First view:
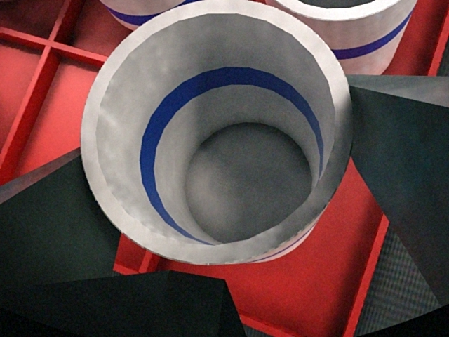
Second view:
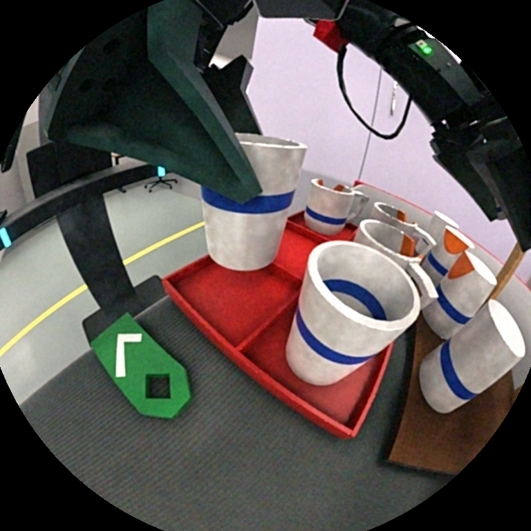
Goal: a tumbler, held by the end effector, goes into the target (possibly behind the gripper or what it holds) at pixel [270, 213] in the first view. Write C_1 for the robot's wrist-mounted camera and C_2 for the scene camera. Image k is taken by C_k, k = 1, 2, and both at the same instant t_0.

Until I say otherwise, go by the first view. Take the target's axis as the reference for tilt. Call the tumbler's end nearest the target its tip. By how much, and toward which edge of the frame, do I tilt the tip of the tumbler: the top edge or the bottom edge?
2.1° toward the top edge

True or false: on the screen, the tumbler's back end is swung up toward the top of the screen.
True

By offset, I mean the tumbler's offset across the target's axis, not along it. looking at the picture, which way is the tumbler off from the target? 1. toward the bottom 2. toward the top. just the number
2

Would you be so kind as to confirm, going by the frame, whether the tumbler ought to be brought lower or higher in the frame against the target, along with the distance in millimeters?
Lower, 3.5 mm

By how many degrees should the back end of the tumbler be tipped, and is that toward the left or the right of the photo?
2.7°, toward the left.

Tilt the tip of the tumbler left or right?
Right

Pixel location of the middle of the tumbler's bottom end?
(251, 191)

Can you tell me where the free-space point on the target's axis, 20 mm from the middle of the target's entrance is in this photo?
(262, 206)

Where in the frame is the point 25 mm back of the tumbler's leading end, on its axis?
(240, 172)

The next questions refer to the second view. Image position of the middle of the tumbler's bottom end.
(242, 246)

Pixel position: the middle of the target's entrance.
(235, 281)

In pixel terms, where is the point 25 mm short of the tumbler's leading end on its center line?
(245, 211)

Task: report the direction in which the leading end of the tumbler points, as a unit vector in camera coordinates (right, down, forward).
[-0.13, 0.74, 0.66]

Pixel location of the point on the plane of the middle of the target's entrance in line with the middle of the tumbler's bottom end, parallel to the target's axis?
(241, 281)

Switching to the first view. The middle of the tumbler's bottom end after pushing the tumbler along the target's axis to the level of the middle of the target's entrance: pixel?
(264, 203)
